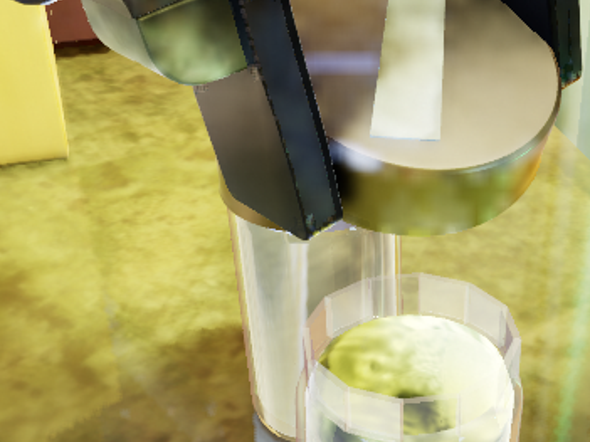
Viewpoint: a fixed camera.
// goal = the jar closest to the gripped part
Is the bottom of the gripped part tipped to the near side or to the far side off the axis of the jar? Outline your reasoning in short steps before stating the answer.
If it were straight, the gripped part would be seen about 65° from end-on
It's seen about 45° from end-on
Its back end leans 65 - 45 = 20° to the near side, so its bottom points to the far side
Answer: far side
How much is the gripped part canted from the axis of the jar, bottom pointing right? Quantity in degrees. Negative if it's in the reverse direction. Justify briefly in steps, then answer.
Bottom at (401, 121)
10 mm back along its center line: (411, 74)
If it were straight, that would be at (400, 60)
The difference has a component of 10.3 px right
At about 6.68 px/mm, that's 10.3 / 6.68 = 1.5 mm
Its back end leans asin(1.5 / 10) = 9° that way, so its bottom points left
Answer: -9
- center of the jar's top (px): (411, 332)
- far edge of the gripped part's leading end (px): (409, 23)
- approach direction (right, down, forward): [-0.03, 0.81, 0.59]
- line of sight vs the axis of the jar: 53 degrees
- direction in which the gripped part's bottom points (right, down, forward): [-0.20, 0.54, 0.82]
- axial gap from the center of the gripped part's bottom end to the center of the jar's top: 41.6 mm
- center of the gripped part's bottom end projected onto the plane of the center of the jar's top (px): (401, 333)
